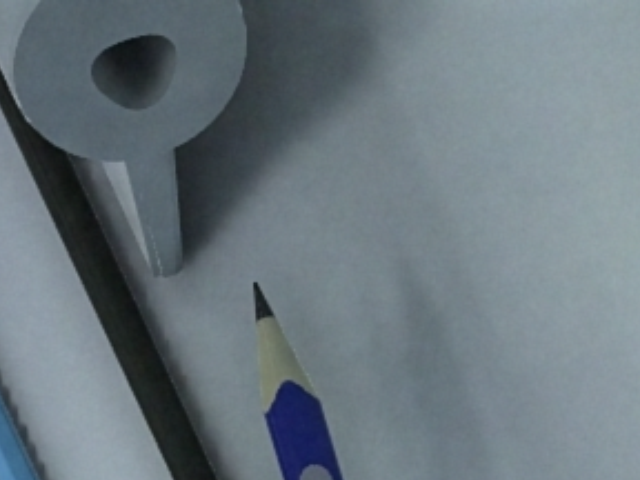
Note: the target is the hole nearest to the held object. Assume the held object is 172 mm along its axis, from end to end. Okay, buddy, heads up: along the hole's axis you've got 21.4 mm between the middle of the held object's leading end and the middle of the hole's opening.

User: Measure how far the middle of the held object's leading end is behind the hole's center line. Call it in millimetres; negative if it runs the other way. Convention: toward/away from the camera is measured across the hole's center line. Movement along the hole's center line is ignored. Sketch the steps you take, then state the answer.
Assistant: Leading end at [255, 283], hole at [136, 73]
Gap along the axis ≈ 21.4 mm
Pushed straight in, it lands at [180, 114]
Its miss has a component of 56.0 px away from the viewer
Scale that way ≈ 6.86 px/mm
Offset = 56.0 / 6.86 = 8.2 mm
So: 8.2
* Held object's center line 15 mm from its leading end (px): [290, 402]
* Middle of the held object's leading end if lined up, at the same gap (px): [220, 260]
